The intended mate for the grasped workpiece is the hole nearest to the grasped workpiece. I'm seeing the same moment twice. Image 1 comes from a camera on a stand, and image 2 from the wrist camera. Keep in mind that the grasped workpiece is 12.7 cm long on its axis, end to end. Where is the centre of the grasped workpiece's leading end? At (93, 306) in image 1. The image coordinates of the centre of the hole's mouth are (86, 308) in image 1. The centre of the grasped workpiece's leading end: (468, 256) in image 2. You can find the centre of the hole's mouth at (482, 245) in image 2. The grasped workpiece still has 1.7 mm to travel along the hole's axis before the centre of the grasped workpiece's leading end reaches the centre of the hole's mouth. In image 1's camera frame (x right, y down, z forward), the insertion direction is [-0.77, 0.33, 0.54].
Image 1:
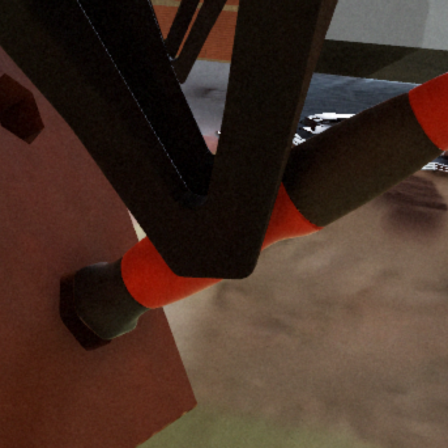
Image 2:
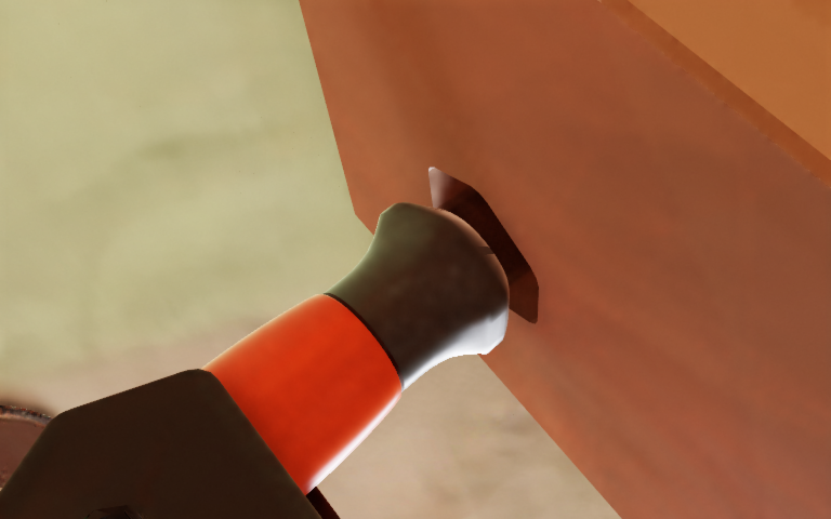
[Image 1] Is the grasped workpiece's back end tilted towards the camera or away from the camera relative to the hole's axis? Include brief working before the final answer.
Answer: If it were straight, the grasped workpiece would be seen about 54° from end-on
It's seen about 50° from end-on
Its back end leans 54 - 50 = 4° towards the camera, so its leading end points away from the camera
Answer: Towards
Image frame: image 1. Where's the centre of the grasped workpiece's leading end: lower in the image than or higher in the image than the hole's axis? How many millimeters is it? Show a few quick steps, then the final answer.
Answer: Leading end at (93, 306), hole at (86, 308)
Gap along the axis ≈ 1.7 mm
Pushed straight in, it lands at (87, 309)
Its miss has a component of 0.4 px down in the image
Scale that way ≈ 4.68 px/mm
Offset = 0.4 / 4.68 = 0.1 mm
Answer: Lower, 0.1 mm
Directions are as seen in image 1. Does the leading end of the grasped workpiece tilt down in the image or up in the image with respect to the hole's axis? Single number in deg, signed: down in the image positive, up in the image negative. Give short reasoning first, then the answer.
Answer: Leading end at (93, 306)
50 mm back along its center line: (287, 198)
If it were straight, that would be at (309, 227)
The difference has a component of 33.8 px up in the image
At about 5.75 px/mm, that's 33.8 / 5.75 = 5.9 mm
Its back end leans asin(5.9 / 50) = 7° that way, so its leading end points down in the image
Answer: +7
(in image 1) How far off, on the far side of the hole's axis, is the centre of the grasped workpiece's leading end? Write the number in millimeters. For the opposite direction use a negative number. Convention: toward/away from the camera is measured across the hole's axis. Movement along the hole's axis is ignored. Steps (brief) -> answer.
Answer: Image 1: leading end at (93, 306), hole at (86, 308)
Image 2: leading end at (468, 256), hole at (482, 245)
Let g be the gap along the axis, d the offset away from image 1's camera, and s the offset downward in image 1
s ≈ 0.1 mm
In image 1 it looks 1.5 mm out along the axis: 0.8 g + 0.6 d = 1.5
In image 2 it looks 0.0 mm across the axis (down is positive): 0.46 d - 0.89 s = 0.0
Solving: g = 1.7 mm, d = 0.2 mm
Answer: +0.2
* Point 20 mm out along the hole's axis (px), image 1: (162, 280)
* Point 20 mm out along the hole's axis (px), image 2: (319, 359)
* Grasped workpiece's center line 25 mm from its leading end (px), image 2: (274, 414)
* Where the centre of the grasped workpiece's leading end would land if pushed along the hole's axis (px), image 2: (482, 246)
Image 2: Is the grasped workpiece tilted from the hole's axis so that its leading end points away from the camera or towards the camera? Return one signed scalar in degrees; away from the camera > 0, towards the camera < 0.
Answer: +7
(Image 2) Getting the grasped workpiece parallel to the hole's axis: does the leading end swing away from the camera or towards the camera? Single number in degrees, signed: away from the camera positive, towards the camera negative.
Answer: -7
